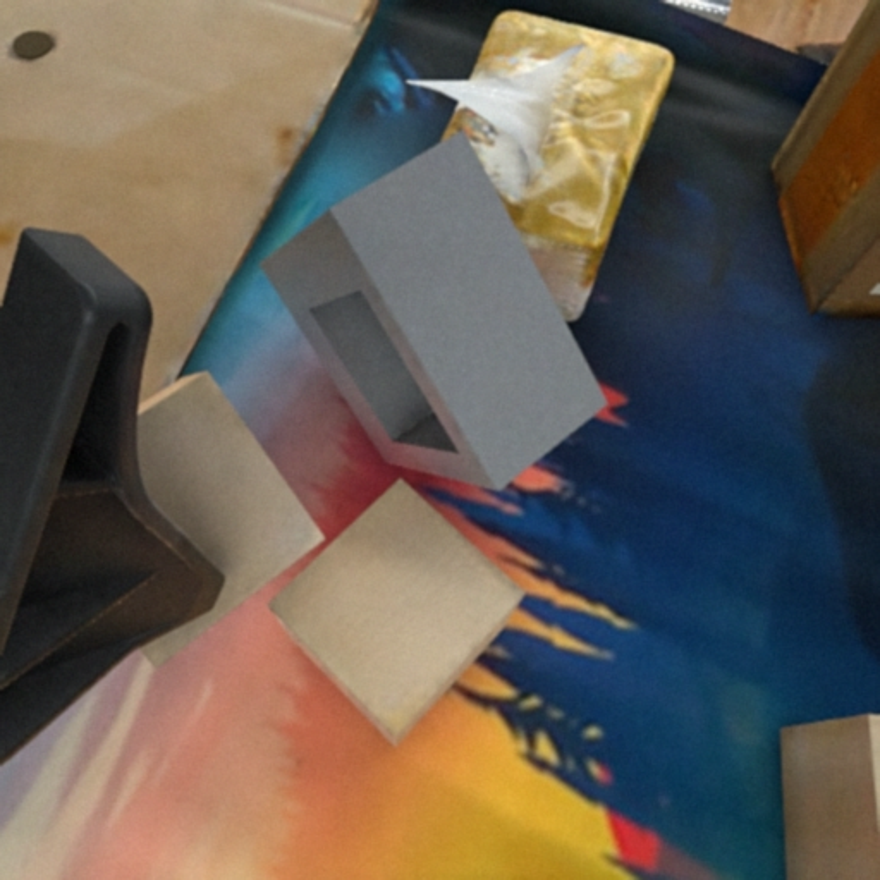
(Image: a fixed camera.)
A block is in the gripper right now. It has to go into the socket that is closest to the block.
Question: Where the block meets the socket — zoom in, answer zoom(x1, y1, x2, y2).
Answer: zoom(120, 150, 550, 580)
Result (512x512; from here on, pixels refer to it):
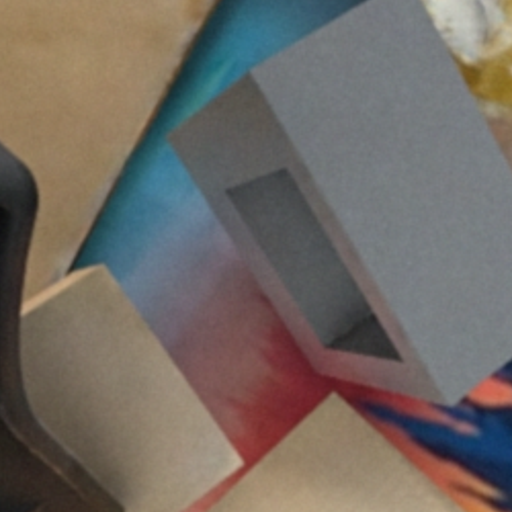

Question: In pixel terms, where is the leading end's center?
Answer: (153, 359)

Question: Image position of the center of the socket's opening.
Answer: (307, 270)

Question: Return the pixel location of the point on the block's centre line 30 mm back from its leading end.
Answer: (55, 428)

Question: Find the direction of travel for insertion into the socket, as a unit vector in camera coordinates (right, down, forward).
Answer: [0.76, -0.57, 0.30]

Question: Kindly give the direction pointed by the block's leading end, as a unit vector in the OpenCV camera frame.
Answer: [0.75, -0.58, 0.32]

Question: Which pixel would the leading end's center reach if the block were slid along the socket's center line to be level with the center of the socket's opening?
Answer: (304, 256)

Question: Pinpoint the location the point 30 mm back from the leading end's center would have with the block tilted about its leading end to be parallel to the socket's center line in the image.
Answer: (54, 427)

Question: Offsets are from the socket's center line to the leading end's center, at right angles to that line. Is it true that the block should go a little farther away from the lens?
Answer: Yes

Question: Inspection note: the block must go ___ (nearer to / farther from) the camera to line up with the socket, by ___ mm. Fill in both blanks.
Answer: Farther from, 5.0 mm

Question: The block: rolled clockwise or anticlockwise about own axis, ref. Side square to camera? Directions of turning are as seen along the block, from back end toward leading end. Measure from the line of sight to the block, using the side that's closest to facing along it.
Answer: clockwise

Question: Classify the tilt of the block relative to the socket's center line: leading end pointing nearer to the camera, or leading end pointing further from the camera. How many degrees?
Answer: further, 1°

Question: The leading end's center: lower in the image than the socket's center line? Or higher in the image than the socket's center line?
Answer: higher

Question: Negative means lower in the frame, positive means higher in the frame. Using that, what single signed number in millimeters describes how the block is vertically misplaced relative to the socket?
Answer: +3.7 mm
